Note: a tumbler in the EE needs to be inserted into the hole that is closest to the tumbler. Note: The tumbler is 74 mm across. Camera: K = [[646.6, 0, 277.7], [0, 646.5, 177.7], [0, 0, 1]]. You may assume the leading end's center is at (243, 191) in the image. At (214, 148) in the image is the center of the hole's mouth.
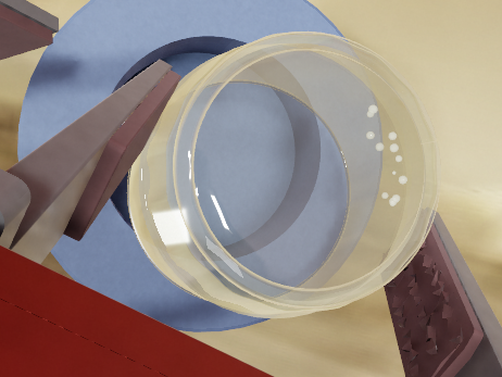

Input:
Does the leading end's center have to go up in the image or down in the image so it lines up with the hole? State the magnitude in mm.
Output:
up, 14 mm

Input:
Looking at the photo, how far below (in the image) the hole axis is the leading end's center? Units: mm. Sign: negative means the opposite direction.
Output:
14

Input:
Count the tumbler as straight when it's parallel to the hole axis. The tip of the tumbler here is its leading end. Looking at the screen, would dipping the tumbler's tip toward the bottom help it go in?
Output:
No

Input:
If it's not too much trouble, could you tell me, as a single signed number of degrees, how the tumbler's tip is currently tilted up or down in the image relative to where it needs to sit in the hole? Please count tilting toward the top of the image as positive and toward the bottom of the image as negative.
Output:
-5.0°

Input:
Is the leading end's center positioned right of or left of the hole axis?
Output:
right

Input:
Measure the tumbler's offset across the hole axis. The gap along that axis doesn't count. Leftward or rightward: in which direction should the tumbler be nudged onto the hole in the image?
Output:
Leftward
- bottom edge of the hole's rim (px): (214, 261)
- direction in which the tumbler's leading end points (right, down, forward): [-0.23, 0.08, 0.97]

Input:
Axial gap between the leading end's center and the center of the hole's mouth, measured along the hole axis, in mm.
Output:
Unclear when looking along the axis: roughly 1 to 24 mm. A side view would settle it.
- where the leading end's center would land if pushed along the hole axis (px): (236, 190)
